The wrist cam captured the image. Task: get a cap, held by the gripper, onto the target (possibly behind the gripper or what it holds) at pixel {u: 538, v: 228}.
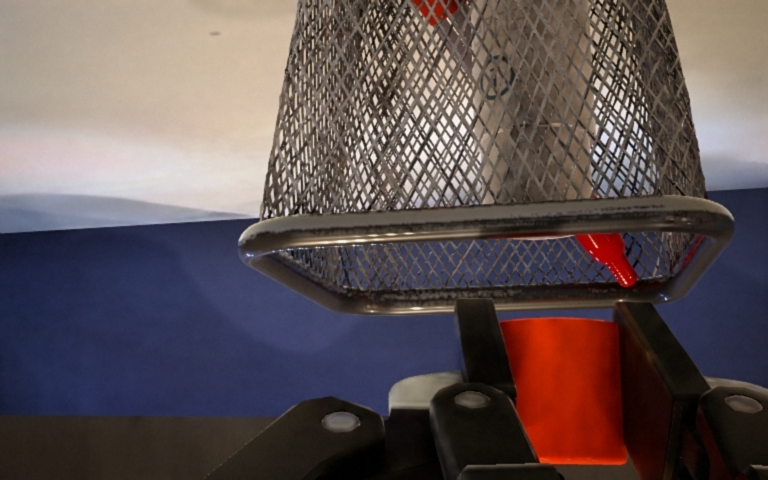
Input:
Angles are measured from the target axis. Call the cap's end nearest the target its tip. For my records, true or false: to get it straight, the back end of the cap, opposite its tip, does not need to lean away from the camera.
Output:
False

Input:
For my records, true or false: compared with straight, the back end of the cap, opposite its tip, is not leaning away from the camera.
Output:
True

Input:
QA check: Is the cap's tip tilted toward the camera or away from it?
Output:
The tip is tilted 2° away from the camera.

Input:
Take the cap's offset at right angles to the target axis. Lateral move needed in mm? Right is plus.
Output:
-1 mm

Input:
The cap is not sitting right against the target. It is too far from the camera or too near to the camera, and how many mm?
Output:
Too near to the camera, by 17 mm.

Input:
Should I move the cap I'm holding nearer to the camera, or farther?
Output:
I should move it farther.
